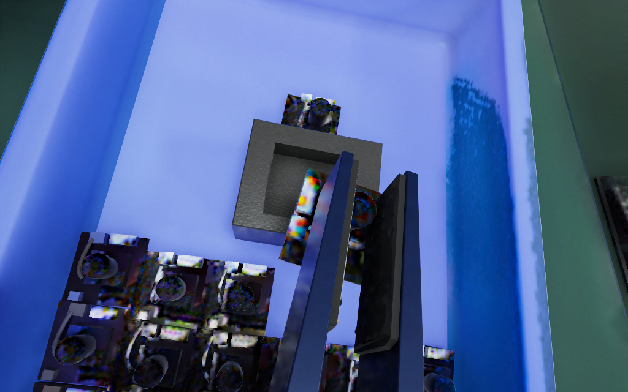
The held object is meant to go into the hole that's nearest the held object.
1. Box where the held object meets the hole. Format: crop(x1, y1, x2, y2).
crop(140, 2, 530, 392)
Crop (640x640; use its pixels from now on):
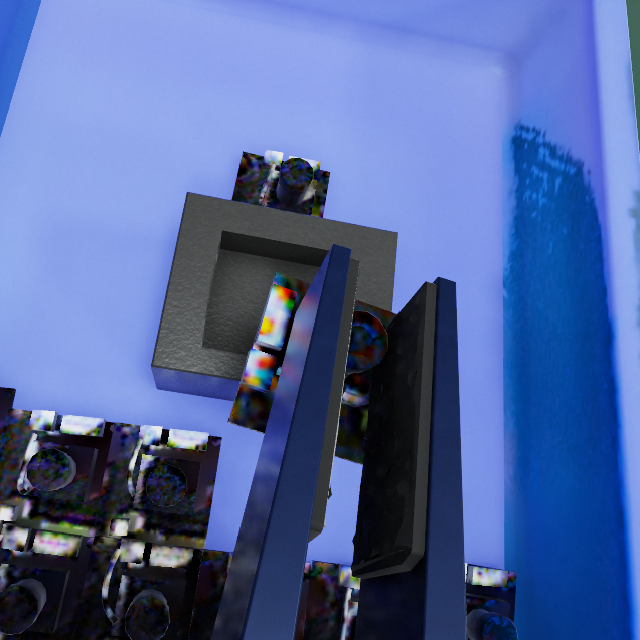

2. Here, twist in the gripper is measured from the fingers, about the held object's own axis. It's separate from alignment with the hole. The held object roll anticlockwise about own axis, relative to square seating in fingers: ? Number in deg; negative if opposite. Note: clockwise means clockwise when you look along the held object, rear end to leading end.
-2.6

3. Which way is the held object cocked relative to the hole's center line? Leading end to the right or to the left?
left

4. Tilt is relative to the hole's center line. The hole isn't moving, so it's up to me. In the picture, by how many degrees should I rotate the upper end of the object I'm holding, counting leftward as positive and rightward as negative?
2.2°

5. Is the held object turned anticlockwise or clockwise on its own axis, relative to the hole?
clockwise

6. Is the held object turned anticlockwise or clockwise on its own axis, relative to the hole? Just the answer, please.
clockwise

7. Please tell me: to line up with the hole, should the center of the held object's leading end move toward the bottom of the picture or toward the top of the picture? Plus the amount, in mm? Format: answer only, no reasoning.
32.7 mm up

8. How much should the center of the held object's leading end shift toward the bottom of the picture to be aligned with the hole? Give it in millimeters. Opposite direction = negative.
-32.7

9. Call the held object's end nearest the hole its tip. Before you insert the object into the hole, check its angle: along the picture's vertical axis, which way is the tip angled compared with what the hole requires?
Up

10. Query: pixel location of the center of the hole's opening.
(272,297)

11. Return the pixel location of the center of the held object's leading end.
(325,371)

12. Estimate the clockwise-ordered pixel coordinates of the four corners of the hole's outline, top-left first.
(220,230), (340,252), (327,368), (198,346)

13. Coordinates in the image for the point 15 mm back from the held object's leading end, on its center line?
(342,361)

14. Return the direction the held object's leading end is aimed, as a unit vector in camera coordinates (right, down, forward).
[-0.19, 0.23, 0.95]

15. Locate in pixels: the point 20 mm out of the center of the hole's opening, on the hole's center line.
(282,275)

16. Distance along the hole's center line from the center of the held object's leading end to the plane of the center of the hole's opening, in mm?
41.3 mm

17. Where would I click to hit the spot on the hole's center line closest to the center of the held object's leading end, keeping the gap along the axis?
(294,245)

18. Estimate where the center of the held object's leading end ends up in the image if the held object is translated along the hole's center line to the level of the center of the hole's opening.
(296,398)

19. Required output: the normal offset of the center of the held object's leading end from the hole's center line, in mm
33.5
